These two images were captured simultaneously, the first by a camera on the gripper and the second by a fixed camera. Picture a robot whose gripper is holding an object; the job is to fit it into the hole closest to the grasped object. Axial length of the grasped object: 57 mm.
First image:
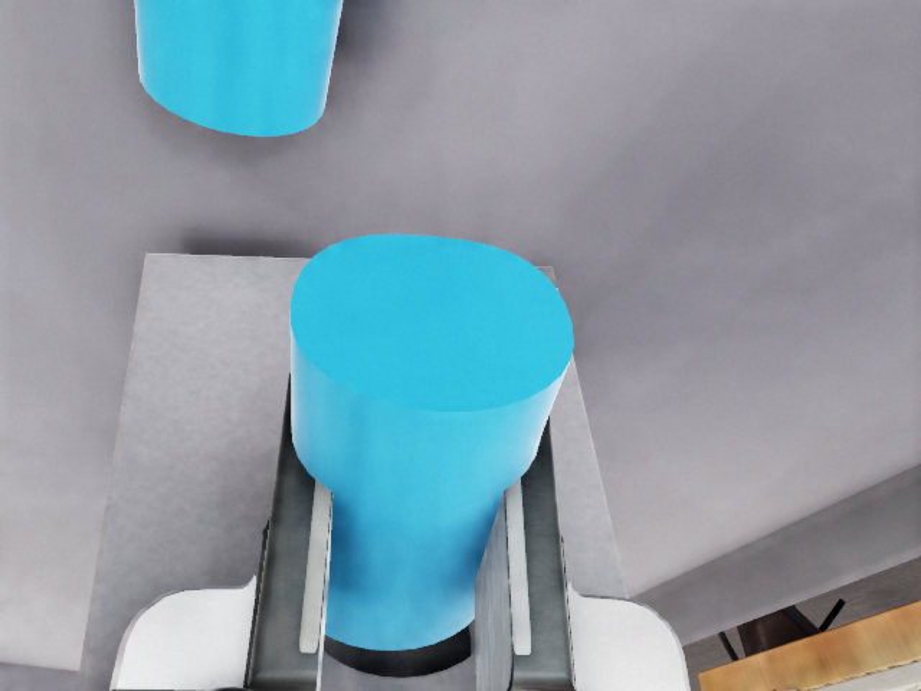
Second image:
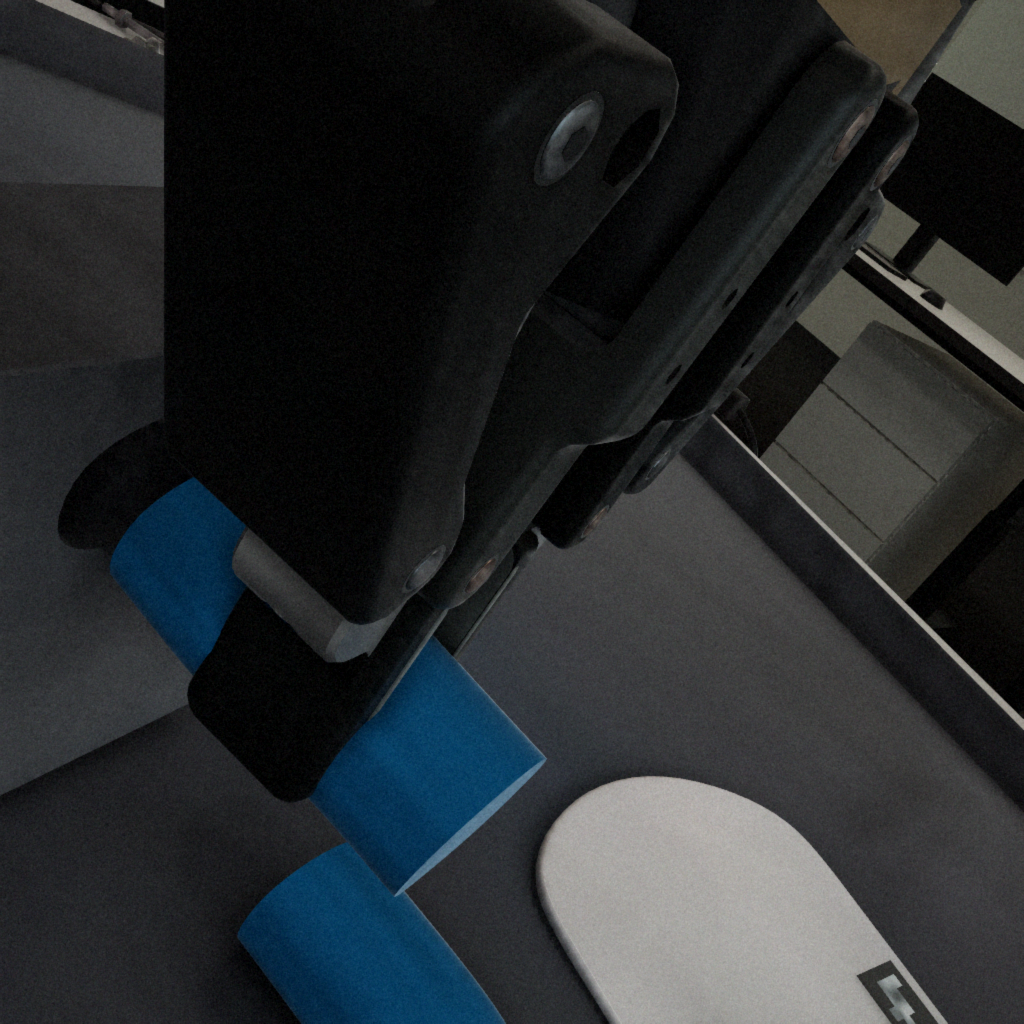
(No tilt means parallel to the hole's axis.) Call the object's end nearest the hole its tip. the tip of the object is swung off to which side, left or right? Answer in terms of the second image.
right

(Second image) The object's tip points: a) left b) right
b

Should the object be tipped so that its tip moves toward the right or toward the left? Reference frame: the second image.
Its tip should move toward the left.

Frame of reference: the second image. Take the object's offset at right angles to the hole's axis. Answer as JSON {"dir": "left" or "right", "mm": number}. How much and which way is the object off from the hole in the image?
{"dir": "right", "mm": 0.8}

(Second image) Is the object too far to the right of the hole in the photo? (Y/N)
Y

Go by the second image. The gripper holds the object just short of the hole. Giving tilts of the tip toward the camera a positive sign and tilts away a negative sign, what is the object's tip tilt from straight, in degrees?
+3°

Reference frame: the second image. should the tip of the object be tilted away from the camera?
yes

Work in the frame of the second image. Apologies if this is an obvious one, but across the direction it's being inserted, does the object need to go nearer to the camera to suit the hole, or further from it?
nearer

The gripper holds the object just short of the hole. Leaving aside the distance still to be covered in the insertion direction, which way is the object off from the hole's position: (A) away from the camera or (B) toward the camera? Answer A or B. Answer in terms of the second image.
A

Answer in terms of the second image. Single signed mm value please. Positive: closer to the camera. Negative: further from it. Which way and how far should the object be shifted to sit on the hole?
2.9
